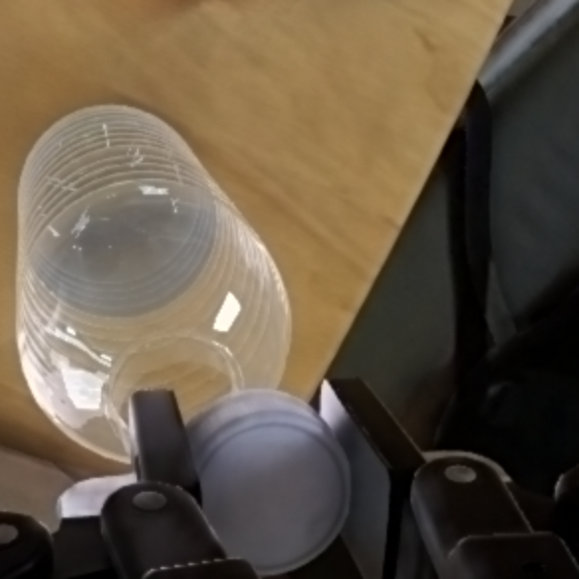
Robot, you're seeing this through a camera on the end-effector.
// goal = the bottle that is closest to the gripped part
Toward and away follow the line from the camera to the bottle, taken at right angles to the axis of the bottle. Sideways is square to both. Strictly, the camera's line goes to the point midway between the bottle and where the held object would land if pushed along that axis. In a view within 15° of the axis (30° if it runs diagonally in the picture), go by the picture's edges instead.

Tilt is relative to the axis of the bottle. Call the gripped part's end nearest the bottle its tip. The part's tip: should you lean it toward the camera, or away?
toward
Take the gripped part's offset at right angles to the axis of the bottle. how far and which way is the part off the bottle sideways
8.4 mm right
